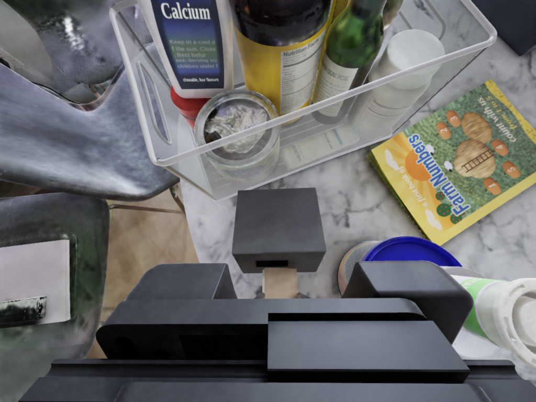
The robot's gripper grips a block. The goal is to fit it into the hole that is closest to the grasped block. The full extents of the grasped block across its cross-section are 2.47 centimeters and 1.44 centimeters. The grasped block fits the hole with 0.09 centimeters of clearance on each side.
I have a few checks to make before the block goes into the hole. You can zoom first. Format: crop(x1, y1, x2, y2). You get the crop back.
crop(230, 220, 330, 320)
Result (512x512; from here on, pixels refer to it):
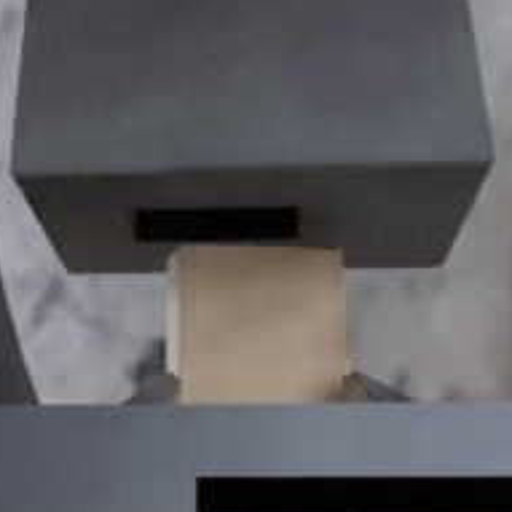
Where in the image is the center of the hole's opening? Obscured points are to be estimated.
(214, 225)
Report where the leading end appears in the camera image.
(252, 252)
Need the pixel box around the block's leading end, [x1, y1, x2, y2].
[166, 244, 343, 260]
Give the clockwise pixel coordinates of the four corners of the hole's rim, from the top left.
(123, 210), (300, 206), (298, 239), (134, 242)
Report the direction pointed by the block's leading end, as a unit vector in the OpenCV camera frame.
[-0.01, -0.90, 0.44]
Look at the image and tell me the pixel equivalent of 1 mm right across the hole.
6.4
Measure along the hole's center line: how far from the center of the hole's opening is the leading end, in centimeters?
0.4 cm
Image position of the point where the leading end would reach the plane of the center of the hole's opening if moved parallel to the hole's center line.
(251, 225)
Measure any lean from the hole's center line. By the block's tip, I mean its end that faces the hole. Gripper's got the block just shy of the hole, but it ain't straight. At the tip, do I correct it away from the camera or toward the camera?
Away
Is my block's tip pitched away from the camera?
No.
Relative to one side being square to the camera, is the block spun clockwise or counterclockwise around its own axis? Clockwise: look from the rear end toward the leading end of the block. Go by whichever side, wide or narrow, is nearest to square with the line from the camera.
clockwise
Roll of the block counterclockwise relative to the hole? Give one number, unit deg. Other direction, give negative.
-11.6
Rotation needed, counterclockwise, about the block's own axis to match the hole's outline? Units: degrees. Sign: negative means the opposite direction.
11.6
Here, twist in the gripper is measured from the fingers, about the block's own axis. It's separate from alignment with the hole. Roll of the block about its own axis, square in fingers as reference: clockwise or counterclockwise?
clockwise
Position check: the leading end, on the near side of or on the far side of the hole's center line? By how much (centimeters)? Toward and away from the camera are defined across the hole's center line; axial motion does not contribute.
0.0 cm
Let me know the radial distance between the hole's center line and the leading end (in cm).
0.6 cm
